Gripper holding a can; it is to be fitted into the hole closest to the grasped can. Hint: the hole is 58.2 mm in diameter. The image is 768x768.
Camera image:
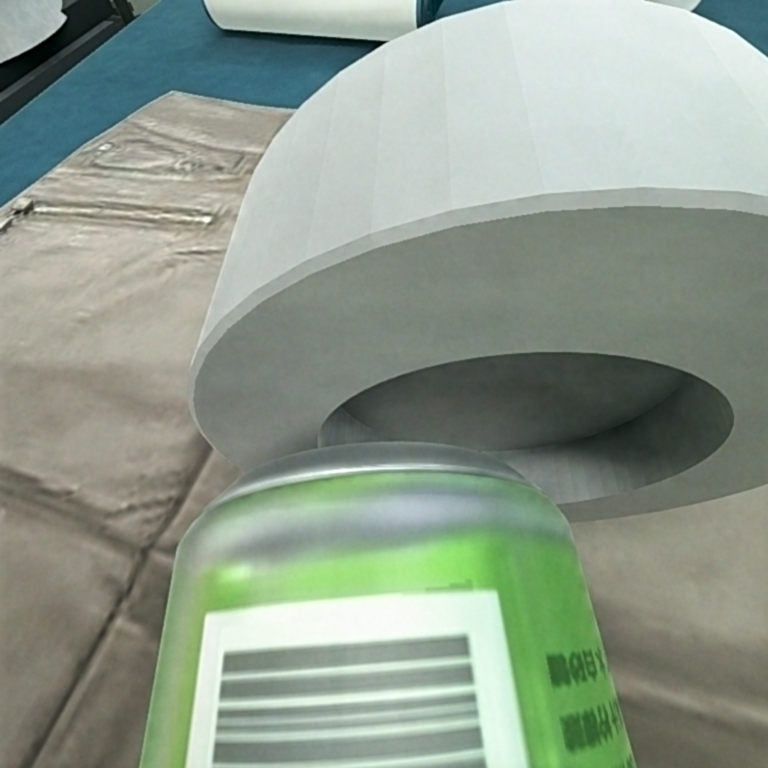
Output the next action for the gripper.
Swing the can's tail end 6° to the left, pivoting on its leading end. Move the can 21 mm to the right and 5 mm nearer to the camera. Then push it straight in.
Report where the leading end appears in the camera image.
[374, 496]
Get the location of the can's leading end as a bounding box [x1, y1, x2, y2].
[222, 437, 521, 530]
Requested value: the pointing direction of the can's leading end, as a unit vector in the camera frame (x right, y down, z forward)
[-0.06, -0.86, 0.51]
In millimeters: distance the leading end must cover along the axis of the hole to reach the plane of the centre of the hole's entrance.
5 mm
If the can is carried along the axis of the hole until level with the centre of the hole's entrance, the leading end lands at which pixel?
[375, 467]
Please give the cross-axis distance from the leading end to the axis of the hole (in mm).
21 mm
